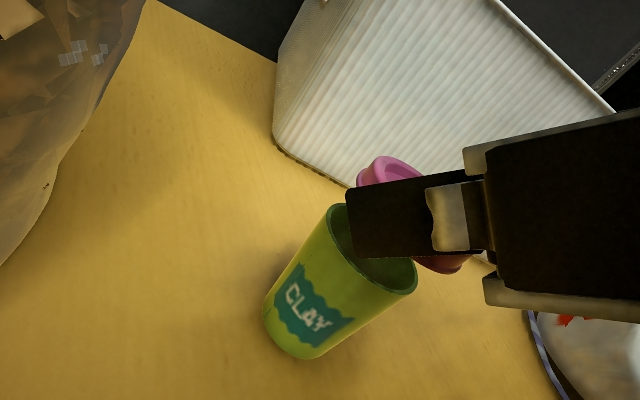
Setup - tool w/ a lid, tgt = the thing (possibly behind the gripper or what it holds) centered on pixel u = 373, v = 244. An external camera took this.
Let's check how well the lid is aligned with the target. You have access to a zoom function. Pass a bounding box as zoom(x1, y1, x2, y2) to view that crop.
zoom(230, 160, 460, 390)
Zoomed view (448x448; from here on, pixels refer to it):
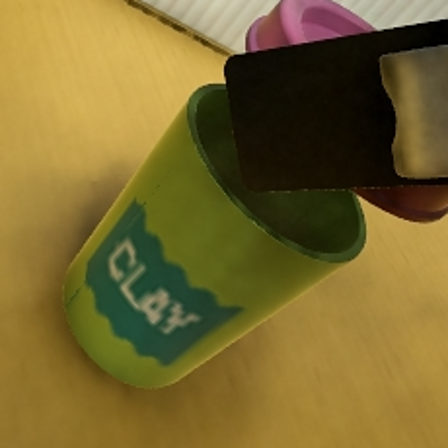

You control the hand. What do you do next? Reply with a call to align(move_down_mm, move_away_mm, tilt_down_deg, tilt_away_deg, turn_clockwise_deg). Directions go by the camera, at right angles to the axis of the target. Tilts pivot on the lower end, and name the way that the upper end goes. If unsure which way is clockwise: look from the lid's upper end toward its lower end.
align(-2.1, -0.4, -1, 1, 0)

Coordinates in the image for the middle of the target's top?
[279, 165]

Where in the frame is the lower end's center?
[348, 113]

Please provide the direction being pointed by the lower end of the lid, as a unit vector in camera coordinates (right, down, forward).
[-0.57, 0.67, 0.47]

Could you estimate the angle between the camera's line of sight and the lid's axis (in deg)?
68.8

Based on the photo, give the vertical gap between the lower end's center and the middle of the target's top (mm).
17.5

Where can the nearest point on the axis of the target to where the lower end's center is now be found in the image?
[339, 106]

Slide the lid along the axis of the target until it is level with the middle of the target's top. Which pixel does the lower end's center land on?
[288, 172]
